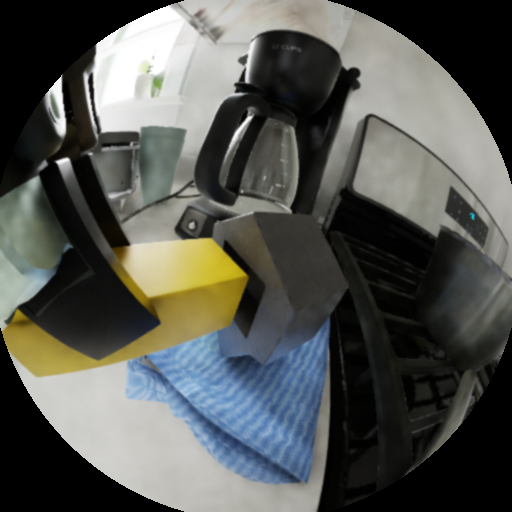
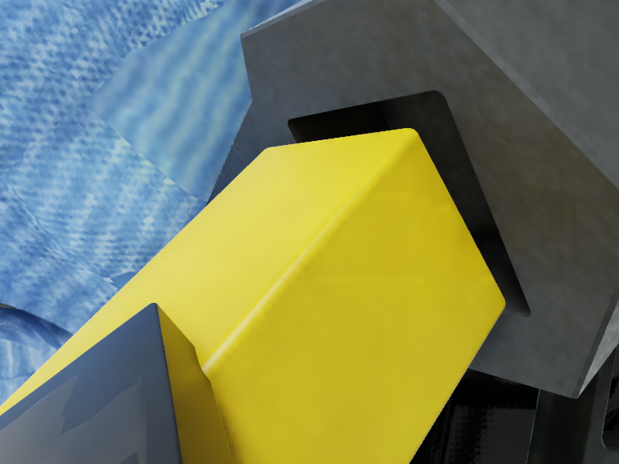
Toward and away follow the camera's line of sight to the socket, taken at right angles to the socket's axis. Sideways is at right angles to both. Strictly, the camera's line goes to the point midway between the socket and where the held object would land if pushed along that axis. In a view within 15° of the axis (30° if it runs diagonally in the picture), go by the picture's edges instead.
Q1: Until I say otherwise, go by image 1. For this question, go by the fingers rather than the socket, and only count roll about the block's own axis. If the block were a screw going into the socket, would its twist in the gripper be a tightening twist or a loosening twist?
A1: It would be a tightening twist of 2 degrees.
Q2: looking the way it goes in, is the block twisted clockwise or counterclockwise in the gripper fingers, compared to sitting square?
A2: clockwise
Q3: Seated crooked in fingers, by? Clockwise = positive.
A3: +2°
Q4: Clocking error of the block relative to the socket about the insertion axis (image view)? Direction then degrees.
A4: CW 2 deg
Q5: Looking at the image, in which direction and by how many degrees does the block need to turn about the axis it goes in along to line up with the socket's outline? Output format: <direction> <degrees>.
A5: counterclockwise 2
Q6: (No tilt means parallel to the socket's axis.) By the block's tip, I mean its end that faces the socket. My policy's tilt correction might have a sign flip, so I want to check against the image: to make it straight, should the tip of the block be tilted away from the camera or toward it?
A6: The tip should be tilted toward the camera.
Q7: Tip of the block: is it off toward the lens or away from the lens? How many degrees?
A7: Away from the lens, 9°
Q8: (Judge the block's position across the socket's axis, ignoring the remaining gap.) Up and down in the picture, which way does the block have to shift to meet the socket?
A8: Down
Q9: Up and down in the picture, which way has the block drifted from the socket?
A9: Up
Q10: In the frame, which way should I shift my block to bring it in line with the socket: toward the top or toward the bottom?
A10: bottom
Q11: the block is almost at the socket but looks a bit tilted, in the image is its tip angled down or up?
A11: its tip is angled up.
